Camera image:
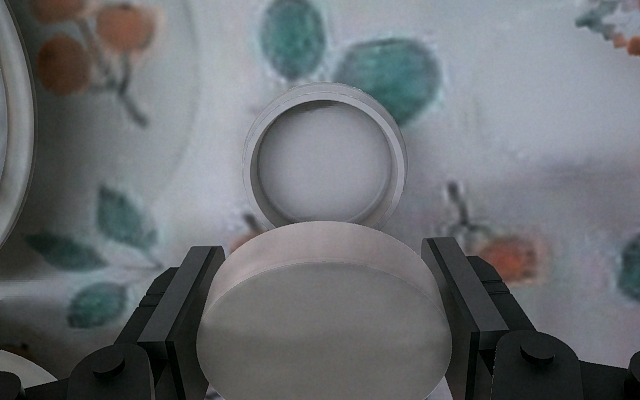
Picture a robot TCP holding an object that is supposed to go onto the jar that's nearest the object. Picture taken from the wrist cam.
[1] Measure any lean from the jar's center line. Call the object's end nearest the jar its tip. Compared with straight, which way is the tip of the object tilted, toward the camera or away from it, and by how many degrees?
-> Toward the camera, 19°
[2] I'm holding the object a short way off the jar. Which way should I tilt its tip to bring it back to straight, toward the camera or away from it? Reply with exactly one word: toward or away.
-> away
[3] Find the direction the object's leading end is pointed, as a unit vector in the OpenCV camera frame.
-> [0.01, -0.54, 0.84]
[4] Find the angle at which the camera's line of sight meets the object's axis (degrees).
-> 46 degrees
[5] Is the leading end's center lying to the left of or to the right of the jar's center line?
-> Right
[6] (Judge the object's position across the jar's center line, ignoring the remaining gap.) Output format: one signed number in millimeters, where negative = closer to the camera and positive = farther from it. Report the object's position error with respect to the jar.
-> 26
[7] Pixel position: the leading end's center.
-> (323, 314)
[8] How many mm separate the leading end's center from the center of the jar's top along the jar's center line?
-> Unclear when looking along the axis: about 17 to 31 mm. A side view would help.
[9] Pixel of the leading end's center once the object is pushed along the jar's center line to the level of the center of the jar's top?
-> (325, 267)
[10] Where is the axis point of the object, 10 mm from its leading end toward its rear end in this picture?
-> (323, 350)
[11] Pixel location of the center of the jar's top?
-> (323, 175)
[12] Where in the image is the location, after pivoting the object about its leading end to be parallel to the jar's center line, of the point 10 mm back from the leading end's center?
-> (323, 337)
